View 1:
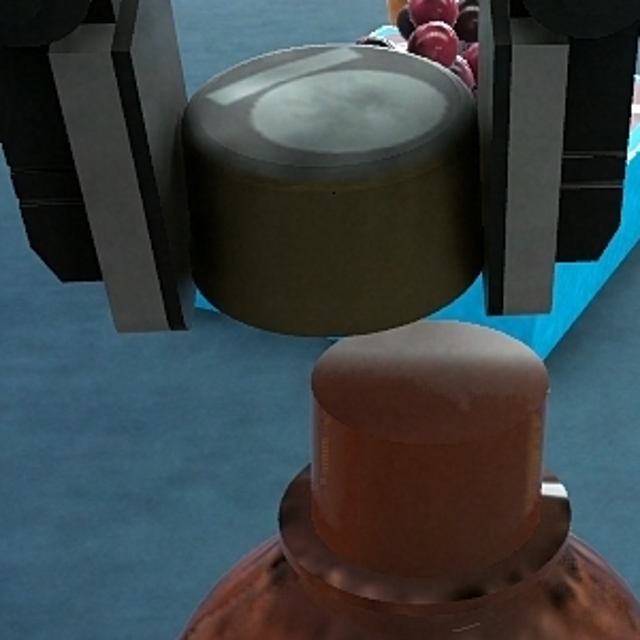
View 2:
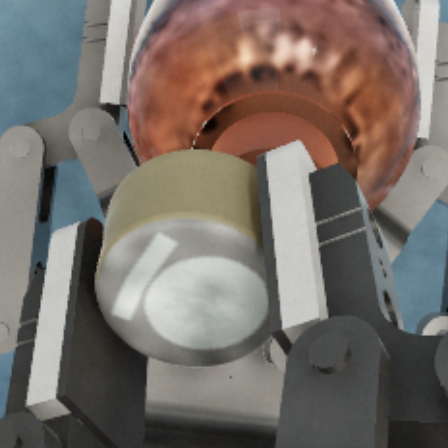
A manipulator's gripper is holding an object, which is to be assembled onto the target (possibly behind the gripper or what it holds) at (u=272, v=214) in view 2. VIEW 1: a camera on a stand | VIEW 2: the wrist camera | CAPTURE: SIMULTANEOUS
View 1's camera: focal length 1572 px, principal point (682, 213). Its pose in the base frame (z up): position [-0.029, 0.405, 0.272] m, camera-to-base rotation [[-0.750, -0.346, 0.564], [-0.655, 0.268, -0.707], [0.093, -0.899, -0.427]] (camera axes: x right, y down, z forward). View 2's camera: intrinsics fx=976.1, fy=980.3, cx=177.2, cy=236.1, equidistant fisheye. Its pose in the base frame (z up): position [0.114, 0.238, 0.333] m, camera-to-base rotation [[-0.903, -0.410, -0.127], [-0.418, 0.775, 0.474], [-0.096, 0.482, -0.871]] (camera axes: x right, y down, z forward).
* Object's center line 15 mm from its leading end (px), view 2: (192, 287)
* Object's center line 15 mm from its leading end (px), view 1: (332, 129)
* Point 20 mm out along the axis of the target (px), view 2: (270, 273)
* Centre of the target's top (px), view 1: (431, 377)
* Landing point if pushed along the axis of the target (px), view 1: (341, 343)
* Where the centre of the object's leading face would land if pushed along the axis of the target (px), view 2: (205, 199)
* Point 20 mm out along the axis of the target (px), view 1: (436, 208)
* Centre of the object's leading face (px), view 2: (200, 230)
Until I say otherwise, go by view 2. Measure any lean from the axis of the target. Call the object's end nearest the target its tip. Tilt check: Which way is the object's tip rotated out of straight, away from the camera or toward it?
The tip is rotated 6.8° toward the camera.
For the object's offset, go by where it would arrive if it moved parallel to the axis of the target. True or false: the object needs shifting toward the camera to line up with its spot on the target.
False
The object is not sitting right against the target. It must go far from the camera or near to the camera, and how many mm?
Far from the camera, by 1.7 mm.
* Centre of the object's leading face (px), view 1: (341, 253)
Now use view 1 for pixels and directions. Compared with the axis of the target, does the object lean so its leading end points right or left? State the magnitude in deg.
Right, 3.3 degrees
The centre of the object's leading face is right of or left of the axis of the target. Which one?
Left
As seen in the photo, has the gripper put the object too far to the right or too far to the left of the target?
It has put it too far to the left.
